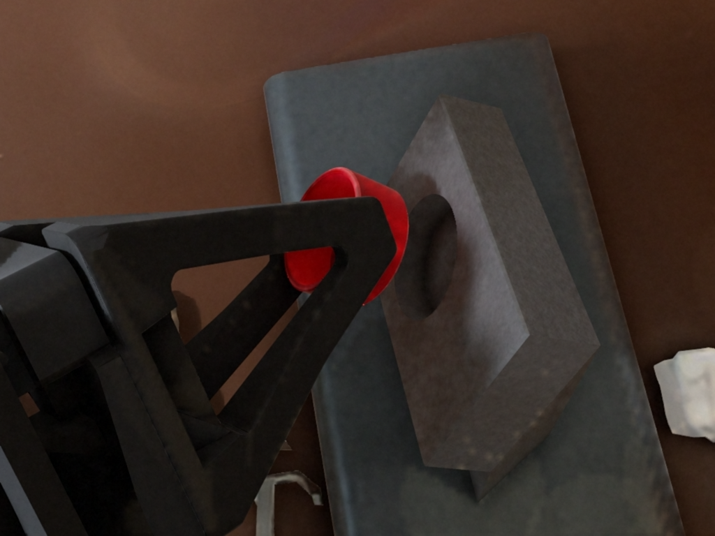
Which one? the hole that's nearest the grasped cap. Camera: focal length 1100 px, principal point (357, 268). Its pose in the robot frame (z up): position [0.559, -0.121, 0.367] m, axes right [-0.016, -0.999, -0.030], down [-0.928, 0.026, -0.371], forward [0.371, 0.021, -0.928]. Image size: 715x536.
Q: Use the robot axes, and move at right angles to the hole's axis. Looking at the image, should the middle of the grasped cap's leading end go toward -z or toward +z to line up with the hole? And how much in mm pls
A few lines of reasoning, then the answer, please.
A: Move toward the bottom of the picture ≈ 0.0 mm, along [-0.90, 0.20, -0.38]
Move further from the camera ≈ -4.6 mm, along [0.43, 0.42, -0.80]
z: 0.0 × -0.38 + -4.6 × -0.8 = 3.7 mm
Answer: +z, 3.7 mm

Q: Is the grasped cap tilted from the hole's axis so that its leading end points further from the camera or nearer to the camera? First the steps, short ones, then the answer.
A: If it were straight, the grasped cap would be seen about 65° from end-on
It's seen about 58° from end-on
Its tail end leans 65 - 58 = 7° nearer to the camera, so its leading end points further from the camera
Answer: Further

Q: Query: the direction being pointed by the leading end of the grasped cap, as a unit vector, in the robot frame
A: [-0.09, -0.78, -0.62]

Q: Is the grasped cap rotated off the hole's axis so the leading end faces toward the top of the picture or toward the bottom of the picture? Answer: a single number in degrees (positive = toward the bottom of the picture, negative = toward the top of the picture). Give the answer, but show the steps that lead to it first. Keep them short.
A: Leading end at (371, 248)
10 mm back along its center line: (338, 235)
If it were straight, that would be at (334, 241)
The difference has a component of 6.6 px toward the top of the picture
At about 4.15 px/mm, that's 6.6 / 4.15 = 1.6 mm
Its tail end leans asin(1.6 / 10) = 9° that way, so its leading end points toward the bottom of the picture
Answer: +9

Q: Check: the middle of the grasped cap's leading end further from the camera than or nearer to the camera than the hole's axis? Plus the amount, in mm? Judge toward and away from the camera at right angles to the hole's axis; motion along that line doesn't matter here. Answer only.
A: Further, 4.6 mm

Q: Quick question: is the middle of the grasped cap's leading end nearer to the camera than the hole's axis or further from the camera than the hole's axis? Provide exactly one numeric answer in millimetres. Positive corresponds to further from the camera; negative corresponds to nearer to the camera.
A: +4.6

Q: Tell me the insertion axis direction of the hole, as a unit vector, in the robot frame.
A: [0.00, -0.88, -0.47]

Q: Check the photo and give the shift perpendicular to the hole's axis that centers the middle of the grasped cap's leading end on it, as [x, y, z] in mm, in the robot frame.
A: [-1.9, -2.0, 3.7]

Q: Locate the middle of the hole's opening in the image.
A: (424, 257)

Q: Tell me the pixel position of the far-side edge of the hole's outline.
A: (396, 252)

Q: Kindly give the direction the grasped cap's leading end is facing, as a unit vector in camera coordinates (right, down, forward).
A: [0.80, 0.29, 0.53]

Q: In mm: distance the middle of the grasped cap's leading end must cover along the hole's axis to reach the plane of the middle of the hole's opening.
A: 12.4 mm

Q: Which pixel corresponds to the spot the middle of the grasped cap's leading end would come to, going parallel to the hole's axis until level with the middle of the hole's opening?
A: (415, 255)
